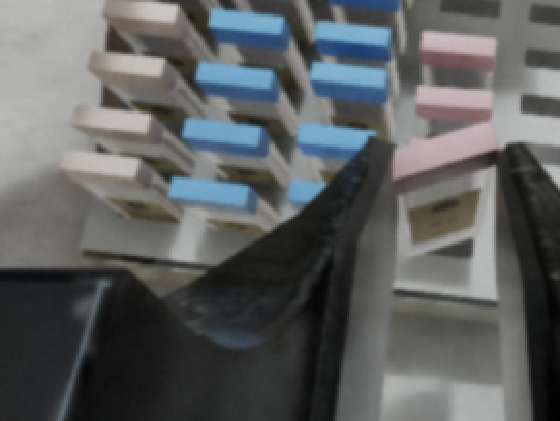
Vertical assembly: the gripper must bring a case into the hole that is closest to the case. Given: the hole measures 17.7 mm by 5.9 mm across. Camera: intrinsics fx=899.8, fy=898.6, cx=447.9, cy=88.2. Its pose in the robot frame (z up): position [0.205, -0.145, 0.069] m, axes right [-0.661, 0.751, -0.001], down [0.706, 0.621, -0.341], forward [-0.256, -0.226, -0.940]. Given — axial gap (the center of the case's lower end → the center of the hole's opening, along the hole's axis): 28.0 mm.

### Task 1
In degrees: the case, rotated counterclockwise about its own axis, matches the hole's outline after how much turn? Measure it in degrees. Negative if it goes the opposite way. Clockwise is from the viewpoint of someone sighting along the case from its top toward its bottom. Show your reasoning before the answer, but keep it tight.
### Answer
Across its bottom, its midline runs from (403, 248) to (476, 225)
Matched to the hole, that would run from (401, 232) to (478, 241)
So it's rolled about 25° counterclockwise
So: -25

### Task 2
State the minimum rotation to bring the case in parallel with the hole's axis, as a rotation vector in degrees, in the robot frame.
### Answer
[0, 1, 0]

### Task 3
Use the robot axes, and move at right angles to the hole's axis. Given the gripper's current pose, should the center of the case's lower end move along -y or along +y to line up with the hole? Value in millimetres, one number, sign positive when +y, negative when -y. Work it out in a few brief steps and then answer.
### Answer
Move right ≈ -0.1 mm, along [-0.66, 0.75, 0.00]
Move down in the image ≈ -3.2 mm, along [0.75, 0.66, 0.00]
y: -0.1 × 0.75 + -3.2 × 0.66 = -2.2 mm
So: -2.2

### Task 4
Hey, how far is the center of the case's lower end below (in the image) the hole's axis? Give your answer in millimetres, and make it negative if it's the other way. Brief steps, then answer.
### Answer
Bottom at (439, 237), hole at (440, 244)
Gap along the axis ≈ 28.0 mm
Pushed straight in, it lands at (440, 256)
Its miss has a component of 12.2 px down in the image
Scale that way ≈ 3.77 px/mm
Offset = 12.2 / 3.77 = 3.2 mm
So: +3.2

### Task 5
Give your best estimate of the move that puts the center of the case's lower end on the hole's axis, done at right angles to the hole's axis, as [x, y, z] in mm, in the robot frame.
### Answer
[-2.4, -2.2, 0.0]

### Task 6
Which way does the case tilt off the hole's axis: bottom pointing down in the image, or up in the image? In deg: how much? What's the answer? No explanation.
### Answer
0°

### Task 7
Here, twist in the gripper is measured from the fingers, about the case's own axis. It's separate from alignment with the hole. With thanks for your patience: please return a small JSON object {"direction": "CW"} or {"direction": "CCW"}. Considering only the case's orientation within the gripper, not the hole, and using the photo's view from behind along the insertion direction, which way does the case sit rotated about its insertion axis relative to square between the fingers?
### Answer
{"direction": "CCW"}

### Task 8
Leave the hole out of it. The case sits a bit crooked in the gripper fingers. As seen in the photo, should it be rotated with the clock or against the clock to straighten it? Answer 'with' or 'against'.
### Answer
with

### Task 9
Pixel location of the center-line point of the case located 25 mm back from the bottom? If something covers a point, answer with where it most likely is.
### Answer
(440, 214)

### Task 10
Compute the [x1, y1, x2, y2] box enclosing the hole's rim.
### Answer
[407, 230, 474, 258]

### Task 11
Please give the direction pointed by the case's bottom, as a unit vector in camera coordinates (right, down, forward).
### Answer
[-0.01, 0.34, 0.94]

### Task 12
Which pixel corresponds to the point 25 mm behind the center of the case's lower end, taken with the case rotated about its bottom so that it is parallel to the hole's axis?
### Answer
(438, 214)
